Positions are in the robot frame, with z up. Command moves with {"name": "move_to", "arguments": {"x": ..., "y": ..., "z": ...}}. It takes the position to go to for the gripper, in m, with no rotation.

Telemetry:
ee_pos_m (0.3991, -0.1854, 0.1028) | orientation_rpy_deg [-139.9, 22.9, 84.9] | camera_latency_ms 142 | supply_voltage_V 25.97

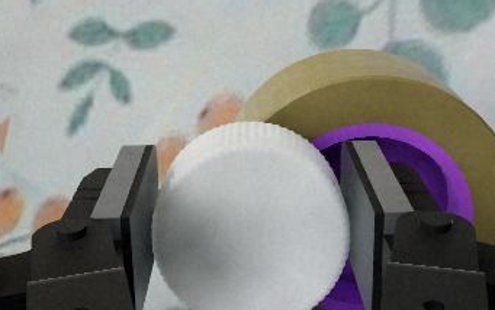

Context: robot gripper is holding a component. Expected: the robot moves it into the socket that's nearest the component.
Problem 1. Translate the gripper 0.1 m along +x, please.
{"name": "move_to", "arguments": {"x": 0.4991, "y": -0.1854, "z": 0.1028}}
